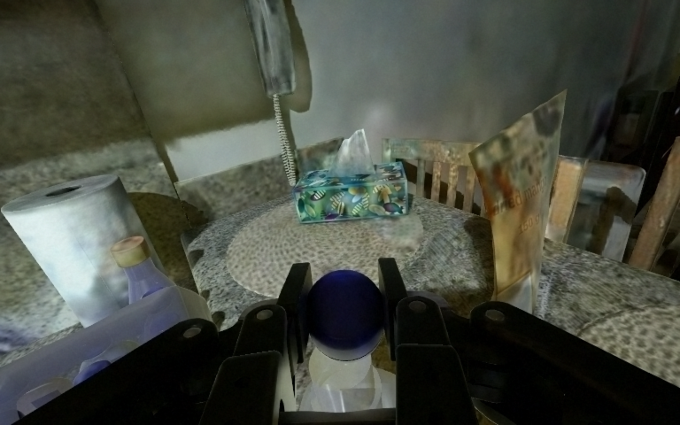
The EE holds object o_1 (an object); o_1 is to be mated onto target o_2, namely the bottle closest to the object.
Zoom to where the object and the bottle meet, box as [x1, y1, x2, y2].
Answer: [200, 205, 420, 425]
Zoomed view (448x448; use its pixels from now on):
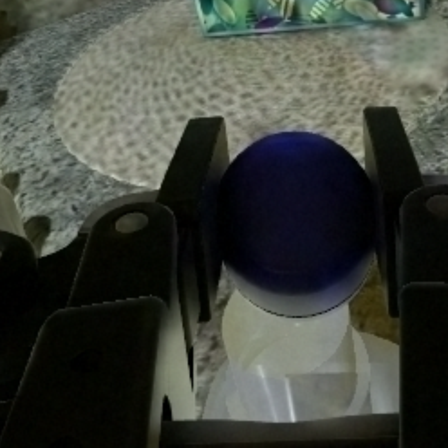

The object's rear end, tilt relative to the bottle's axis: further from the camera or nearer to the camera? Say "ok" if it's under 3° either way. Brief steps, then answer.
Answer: If it were straight, the object would be seen about 44° from end-on
It's seen about 19° from end-on
Its rear end leans 44 - 19 = 25° nearer to the camera, so its leading end points further from the camera
=> Nearer

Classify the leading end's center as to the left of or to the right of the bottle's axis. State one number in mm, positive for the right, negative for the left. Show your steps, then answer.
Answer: Leading end at (299, 239), bottle at (284, 314)
Gap along the axis ≈ 13.0 mm
Pushed straight on, it lands at (307, 283)
Its miss has a component of 27.7 px to the right
Scale that way ≈ 4.83 px/mm
Offset = 27.7 / 4.83 = 5.7 mm
=> +5.7

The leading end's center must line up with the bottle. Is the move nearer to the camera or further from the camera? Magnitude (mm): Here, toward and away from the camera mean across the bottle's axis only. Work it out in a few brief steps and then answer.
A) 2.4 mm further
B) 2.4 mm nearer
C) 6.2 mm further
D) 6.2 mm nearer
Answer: Leading end at (299, 239), bottle at (284, 314)
Gap along the axis ≈ 13.0 mm
Pushed straight on, it lands at (307, 283)
Its miss has a component of 25.5 px further from the camera
Scale that way ≈ 4.12 px/mm
Offset = 25.5 / 4.12 = 6.2 mm
=> D

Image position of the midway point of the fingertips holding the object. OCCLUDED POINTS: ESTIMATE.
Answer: (293, 154)

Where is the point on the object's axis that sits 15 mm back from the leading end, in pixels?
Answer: (293, 210)

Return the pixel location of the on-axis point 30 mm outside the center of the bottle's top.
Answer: (261, 202)

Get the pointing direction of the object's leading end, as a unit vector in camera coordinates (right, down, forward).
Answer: [0.08, 0.64, 0.77]
